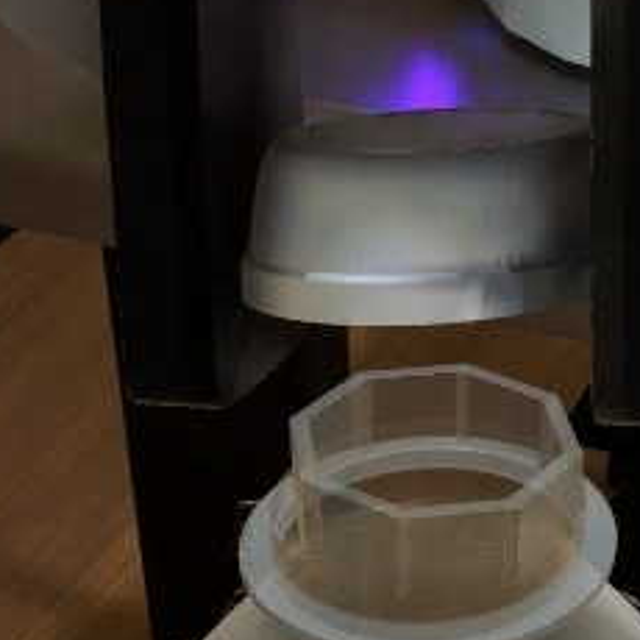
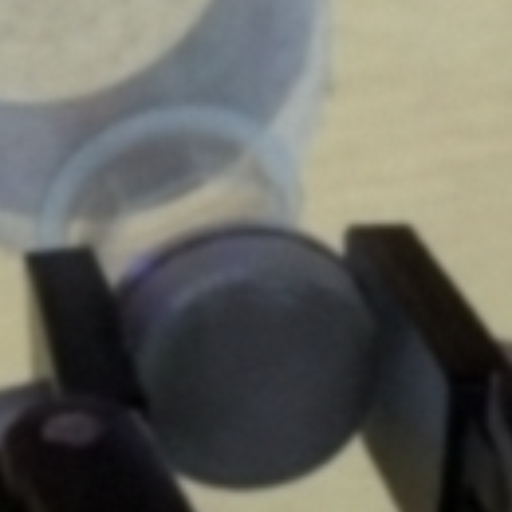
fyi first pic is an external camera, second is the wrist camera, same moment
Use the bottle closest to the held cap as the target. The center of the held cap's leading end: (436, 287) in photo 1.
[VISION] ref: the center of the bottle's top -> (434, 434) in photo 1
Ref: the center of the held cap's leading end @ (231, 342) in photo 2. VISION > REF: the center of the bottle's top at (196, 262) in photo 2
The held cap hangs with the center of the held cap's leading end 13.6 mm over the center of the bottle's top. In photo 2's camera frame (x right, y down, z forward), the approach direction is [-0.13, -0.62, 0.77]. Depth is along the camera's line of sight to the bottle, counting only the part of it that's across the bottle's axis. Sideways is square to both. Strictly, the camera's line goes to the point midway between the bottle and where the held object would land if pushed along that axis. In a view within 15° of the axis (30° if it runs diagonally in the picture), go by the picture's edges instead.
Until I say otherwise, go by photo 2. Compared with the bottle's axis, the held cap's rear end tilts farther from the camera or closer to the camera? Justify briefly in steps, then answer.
If it were straight, the held cap would be seen about 43° from end-on
It's seen about 27° from end-on
Its rear end leans 43 - 27 = 16° closer to the camera, so its leading end points farther from the camera
Answer: Closer
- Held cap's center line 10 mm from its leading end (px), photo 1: (433, 154)
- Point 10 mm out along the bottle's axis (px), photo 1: (434, 325)
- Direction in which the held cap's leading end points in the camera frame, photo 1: [0.02, 0.94, 0.34]
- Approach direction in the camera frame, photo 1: [-0.01, 0.81, 0.58]
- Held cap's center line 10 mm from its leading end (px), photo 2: (251, 384)
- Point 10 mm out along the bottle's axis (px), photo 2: (220, 317)
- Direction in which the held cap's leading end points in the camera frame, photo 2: [-0.02, -0.41, 0.91]
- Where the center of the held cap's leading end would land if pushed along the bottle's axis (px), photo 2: (198, 265)
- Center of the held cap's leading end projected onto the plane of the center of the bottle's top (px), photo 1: (436, 438)
